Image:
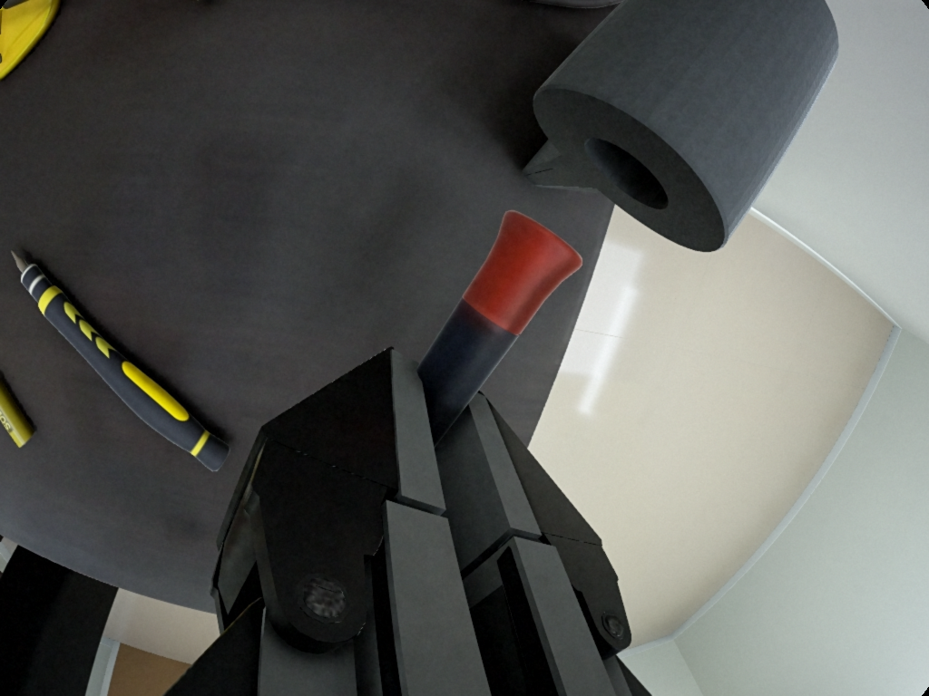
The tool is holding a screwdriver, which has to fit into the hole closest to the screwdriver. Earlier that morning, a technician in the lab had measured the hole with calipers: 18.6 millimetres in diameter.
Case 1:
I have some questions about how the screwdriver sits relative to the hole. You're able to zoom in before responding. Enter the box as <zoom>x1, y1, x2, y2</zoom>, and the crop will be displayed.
<zoom>370, 60, 770, 460</zoom>
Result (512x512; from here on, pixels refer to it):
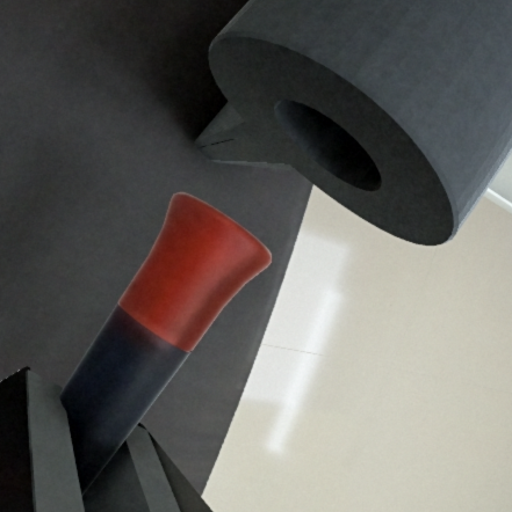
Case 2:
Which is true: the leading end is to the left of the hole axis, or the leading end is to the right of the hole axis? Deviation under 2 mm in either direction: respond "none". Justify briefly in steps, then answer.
Leading end at (225, 223), hole at (327, 146)
Gap along the axis ≈ 18.2 mm
Pushed straight in, it lands at (303, 128)
Its miss has a component of 29.6 px to the left
Scale that way ≈ 7.19 px/mm
Offset = 29.6 / 7.19 = 4.1 mm
Answer: left
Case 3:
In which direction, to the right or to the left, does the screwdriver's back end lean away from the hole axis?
right
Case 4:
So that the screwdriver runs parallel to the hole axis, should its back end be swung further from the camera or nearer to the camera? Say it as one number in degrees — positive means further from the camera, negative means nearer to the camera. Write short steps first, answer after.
If it were straight, the screwdriver would be seen about 84° from end-on
It's seen about 83° from end-on
Its back end leans 84 - 83 = 1° nearer to the camera, so its leading end points further from the camera
Answer: 1
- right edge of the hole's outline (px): (377, 190)
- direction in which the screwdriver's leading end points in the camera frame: [0.55, -0.80, -0.22]
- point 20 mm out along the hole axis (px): (240, 252)
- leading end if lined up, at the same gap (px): (249, 242)
